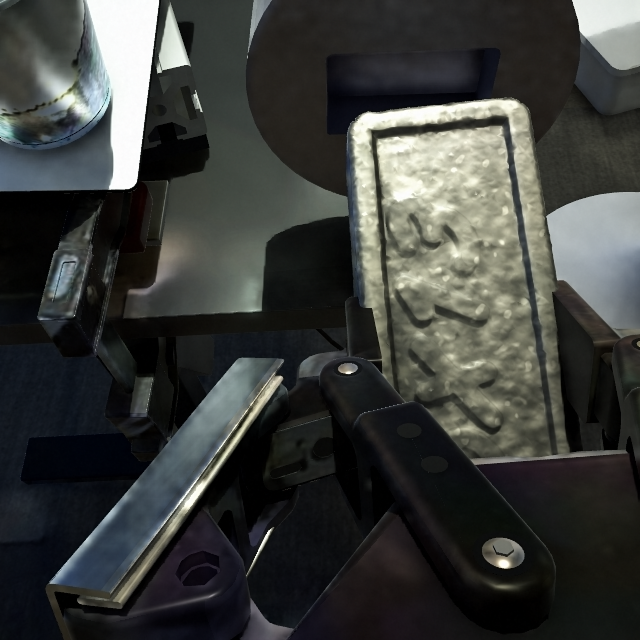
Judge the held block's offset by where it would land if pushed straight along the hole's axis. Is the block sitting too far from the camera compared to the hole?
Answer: No
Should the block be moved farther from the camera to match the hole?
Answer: Yes
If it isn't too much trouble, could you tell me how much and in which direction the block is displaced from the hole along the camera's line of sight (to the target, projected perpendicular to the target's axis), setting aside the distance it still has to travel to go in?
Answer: 8.3 mm toward the camera
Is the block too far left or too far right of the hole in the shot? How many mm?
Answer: Right, 5.5 mm
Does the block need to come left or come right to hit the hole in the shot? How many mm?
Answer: Left, 5.5 mm
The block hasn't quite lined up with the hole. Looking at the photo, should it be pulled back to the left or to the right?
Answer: It should be pulled back to the left.
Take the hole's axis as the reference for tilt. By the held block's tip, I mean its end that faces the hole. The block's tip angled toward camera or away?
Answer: toward
